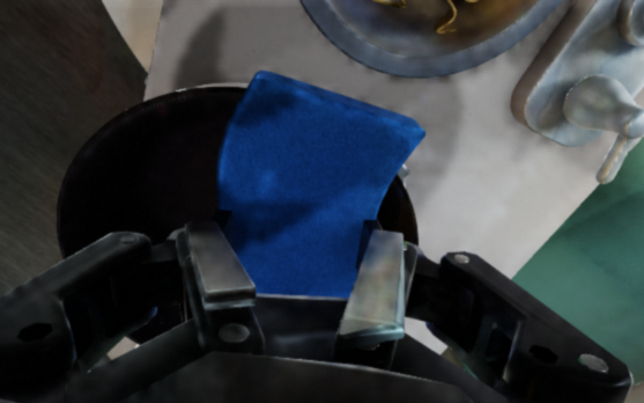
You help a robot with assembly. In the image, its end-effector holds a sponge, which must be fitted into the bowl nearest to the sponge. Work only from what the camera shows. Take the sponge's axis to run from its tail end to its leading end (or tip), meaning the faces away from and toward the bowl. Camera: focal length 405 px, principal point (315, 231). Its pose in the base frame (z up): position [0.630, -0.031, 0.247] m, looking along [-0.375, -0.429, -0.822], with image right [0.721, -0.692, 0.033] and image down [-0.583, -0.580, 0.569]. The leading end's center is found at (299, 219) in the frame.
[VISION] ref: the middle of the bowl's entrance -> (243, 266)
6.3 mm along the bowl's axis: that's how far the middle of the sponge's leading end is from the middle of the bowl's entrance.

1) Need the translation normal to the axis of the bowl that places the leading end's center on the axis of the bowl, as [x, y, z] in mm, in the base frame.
[-41.3, -2.7, 0.0]

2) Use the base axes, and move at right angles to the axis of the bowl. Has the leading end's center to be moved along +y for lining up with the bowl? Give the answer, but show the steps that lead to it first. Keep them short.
Move right ≈ -23.3 mm, along [0.61, -0.79, 0.00]
Move farther from the camera ≈ 34.3 mm, along [-0.79, -0.61, 0.00]
y: -23.3 × -0.79 + 34.3 × -0.61 = -2.5 mm
So: no

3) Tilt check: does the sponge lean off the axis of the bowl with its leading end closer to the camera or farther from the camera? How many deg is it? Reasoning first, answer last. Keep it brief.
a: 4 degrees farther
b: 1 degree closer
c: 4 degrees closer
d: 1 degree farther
Leading end at (299, 219)
10 mm back along its center line: (299, 231)
If it were straight, that would be at (299, 232)
The difference has a component of 1.4 px closer to the camera
At about 1.99 px/mm, that's 1.4 / 1.99 = 0.7 mm
Its tail end leans asin(0.7 / 10) = 4° that way, so its leading end points farther from the camera
So: a

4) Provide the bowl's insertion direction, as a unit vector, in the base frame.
[0.00, 0.00, -1.00]

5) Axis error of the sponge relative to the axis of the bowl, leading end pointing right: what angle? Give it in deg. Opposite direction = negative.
1

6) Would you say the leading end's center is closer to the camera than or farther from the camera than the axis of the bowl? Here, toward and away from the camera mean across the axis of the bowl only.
closer

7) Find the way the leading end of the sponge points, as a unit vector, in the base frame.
[-0.05, -0.05, -1.00]

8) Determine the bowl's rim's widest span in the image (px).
355 px

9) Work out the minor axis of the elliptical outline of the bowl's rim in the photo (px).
276 px

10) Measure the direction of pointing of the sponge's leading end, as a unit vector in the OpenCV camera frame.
[-0.03, -0.51, 0.86]

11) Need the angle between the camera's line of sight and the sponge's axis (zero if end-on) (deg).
29 degrees

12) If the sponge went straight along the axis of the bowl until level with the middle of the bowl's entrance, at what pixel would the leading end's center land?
(299, 211)

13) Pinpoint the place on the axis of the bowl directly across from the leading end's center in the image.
(242, 274)
